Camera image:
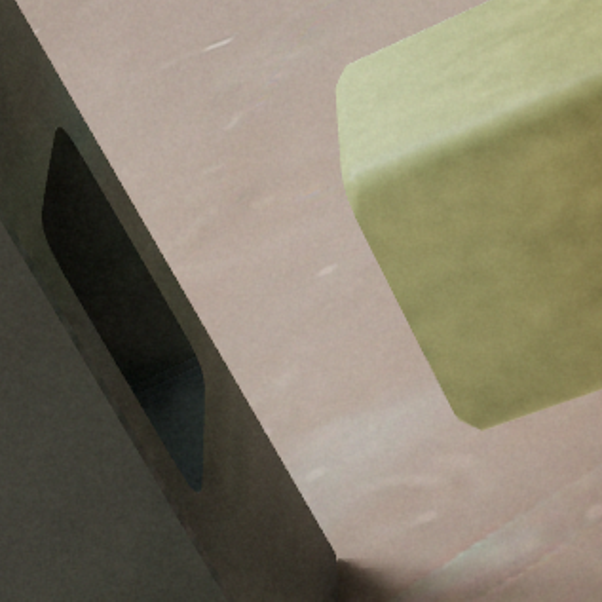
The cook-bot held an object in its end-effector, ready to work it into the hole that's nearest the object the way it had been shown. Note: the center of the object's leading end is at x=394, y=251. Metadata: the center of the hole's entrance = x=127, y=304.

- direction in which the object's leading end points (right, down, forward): [-0.88, 0.38, 0.29]
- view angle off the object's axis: 82°
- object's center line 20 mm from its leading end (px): x=550, y=188

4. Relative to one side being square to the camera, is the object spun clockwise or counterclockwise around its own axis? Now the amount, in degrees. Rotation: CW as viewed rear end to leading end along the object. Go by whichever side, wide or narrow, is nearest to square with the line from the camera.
counterclockwise, 26°
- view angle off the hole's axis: 77°

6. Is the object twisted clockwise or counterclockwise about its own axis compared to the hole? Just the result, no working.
counterclockwise

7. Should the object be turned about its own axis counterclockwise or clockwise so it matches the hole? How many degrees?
clockwise, 4°
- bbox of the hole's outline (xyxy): [38, 113, 205, 509]

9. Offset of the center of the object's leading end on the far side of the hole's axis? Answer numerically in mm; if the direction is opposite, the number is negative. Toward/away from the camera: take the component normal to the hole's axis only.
12

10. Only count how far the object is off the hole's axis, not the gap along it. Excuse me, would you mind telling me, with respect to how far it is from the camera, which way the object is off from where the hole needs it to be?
Too far from the camera

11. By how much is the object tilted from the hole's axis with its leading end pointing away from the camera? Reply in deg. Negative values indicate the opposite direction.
1
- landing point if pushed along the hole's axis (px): x=174, y=354

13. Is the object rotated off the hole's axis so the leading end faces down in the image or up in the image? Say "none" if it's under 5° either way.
none
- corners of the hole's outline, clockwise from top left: x=57, y=113, x=205, y=368, x=202, y=509, x=38, y=232
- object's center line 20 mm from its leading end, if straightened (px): x=546, y=180
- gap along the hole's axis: 30 mm
